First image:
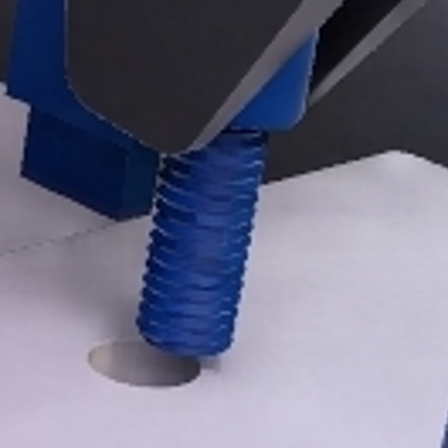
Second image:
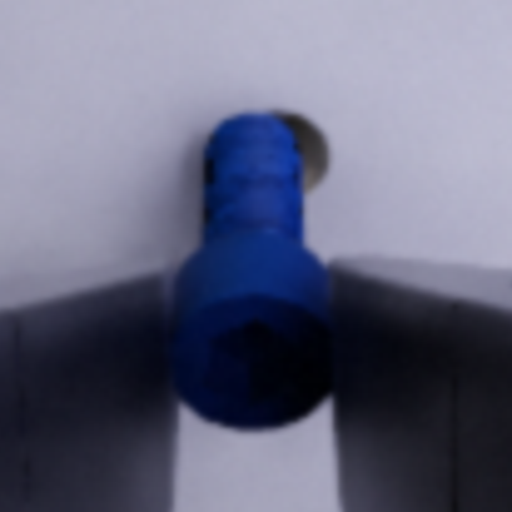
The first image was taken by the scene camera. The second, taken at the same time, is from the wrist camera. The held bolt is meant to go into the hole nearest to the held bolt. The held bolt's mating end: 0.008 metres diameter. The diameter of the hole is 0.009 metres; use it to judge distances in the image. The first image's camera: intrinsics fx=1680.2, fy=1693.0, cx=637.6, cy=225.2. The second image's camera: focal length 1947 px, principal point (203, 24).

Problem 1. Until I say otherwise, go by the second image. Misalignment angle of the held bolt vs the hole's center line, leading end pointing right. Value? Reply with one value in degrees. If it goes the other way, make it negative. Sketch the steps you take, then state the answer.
Leading end at (252, 153)
20 mm back along its center line: (253, 294)
If it were straight, that would be at (250, 294)
The difference has a component of 2.8 px right
At about 13.29 px/mm, that's 2.8 / 13.29 = 0.2 mm
Its tail end leans asin(0.2 / 20) = 1° that way, so its leading end points left
Answer: -1
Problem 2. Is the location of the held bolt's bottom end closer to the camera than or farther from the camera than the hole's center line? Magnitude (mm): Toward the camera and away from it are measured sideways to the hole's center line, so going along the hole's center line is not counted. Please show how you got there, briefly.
The second image: leading end at (252, 153), hole at (275, 157)
The first image: leading end at (184, 335), hole at (144, 361)
Let g be the gap along the axis, d the offset away from the second image's camera, and s the offset to the right in the second image
s ≈ -2.0 mm
In the second image it looks -0.4 mm out along the axis: 0.53 g + 0.85 d + 0.01 s = -0.4
In the first image it looks 2.6 mm out along the axis: 0.91 g + 0.22 d - 0.36 s = 2.6
Solving: g = 2.6 mm, d = -2.0 mm
Answer: Closer, 2.0 mm
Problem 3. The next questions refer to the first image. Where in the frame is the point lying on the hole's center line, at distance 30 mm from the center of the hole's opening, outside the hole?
(203, 14)
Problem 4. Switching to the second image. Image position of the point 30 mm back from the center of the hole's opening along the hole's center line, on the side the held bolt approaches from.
(277, 378)
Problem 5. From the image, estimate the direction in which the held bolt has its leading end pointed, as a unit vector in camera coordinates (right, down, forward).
[0.02, -0.47, 0.88]
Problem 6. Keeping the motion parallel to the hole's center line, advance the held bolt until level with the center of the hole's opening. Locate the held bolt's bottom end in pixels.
(252, 137)
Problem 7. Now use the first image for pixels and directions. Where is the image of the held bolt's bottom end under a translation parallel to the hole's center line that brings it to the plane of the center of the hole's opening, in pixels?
(179, 363)
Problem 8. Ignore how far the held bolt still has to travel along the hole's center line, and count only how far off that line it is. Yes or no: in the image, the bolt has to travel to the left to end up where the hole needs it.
Yes
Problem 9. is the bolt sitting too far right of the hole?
yes
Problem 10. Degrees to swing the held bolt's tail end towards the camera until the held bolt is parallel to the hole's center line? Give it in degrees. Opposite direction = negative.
-1
